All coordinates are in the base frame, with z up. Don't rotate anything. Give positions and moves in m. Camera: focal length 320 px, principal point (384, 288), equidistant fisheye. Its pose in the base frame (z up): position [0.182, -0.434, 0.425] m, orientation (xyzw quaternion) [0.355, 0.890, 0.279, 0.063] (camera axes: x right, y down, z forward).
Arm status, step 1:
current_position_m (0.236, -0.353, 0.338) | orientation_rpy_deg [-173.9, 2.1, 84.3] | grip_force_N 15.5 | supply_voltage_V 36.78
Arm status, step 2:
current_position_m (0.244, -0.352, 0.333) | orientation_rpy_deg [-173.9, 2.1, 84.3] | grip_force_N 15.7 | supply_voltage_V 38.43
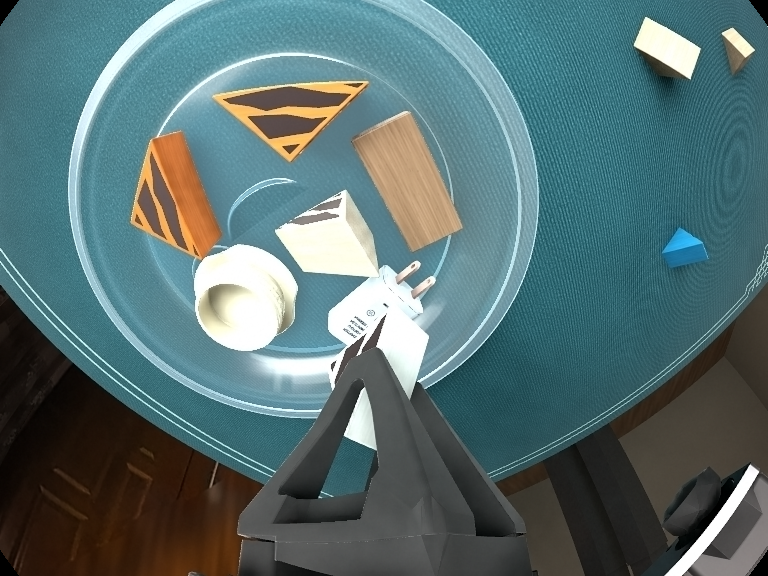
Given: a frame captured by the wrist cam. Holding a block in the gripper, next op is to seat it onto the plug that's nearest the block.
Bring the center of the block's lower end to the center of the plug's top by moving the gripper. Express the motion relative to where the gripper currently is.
(0.001, 0.001, -0.021)
